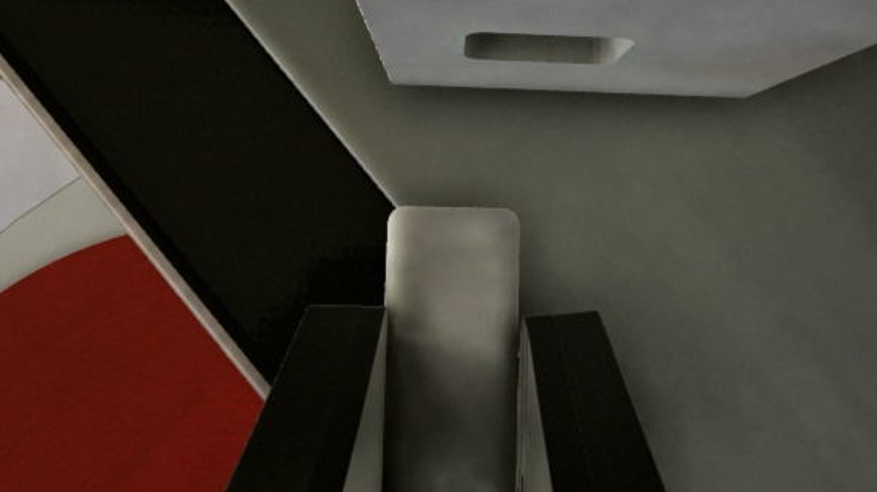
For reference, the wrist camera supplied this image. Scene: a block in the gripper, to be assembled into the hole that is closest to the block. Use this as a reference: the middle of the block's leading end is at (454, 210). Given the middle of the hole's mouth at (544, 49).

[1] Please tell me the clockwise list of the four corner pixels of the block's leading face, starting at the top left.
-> (387, 204), (521, 207), (514, 215), (394, 213)
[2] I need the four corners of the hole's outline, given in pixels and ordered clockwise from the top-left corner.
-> (465, 31), (639, 38), (611, 65), (463, 58)
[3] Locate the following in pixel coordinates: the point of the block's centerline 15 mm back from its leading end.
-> (450, 373)
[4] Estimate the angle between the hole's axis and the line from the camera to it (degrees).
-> 77
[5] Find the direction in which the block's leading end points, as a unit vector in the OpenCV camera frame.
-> [0.02, -0.99, 0.16]
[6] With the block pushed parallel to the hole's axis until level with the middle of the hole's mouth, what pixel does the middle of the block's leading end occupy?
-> (460, 46)
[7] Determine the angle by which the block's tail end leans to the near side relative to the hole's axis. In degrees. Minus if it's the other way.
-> 5
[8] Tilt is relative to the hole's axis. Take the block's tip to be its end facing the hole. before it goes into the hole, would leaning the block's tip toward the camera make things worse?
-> no
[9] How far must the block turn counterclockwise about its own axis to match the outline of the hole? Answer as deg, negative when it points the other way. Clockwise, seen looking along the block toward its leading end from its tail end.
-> -1
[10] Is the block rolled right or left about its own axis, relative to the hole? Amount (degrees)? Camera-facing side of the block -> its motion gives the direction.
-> 1 deg left
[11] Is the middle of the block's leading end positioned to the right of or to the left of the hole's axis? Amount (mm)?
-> 8.2 mm left
